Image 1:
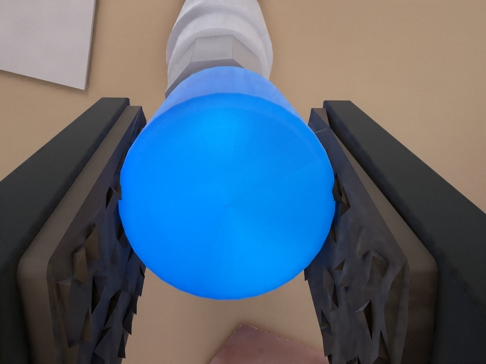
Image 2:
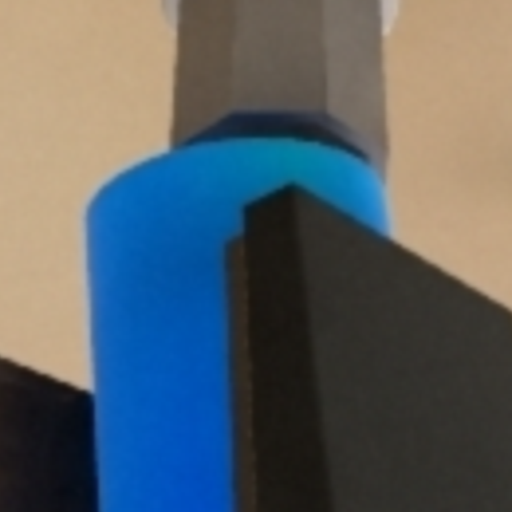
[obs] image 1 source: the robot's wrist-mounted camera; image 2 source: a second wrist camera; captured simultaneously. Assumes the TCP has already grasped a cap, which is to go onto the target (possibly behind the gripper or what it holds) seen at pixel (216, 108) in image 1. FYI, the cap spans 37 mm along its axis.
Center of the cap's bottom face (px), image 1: (226, 135)
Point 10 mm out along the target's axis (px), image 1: (215, 129)
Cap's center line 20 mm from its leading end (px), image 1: (227, 164)
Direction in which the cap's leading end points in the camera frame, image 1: [-0.03, -0.29, 0.96]
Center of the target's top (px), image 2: (278, 178)
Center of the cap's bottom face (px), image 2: (234, 209)
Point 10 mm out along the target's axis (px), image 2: (278, 282)
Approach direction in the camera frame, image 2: [0.04, -0.80, 0.59]
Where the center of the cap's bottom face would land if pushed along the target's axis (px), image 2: (235, 167)
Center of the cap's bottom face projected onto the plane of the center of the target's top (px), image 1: (226, 126)

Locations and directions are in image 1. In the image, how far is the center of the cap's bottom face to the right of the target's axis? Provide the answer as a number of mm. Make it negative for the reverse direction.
2

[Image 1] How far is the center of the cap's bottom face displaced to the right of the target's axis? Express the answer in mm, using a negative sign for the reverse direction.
2

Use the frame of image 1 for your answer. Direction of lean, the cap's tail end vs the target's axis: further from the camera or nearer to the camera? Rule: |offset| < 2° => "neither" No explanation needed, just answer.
Nearer

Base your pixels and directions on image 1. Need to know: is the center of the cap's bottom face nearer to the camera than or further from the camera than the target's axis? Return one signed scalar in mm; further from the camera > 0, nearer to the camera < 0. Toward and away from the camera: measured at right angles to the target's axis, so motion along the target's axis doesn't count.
3

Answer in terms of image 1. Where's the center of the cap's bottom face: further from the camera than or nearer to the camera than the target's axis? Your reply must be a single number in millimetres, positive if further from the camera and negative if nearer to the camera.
3

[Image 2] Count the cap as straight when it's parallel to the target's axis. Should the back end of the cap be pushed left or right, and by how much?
Left, 7°

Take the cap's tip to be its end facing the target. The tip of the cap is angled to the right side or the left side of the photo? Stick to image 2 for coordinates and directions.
It is angled to the left side.
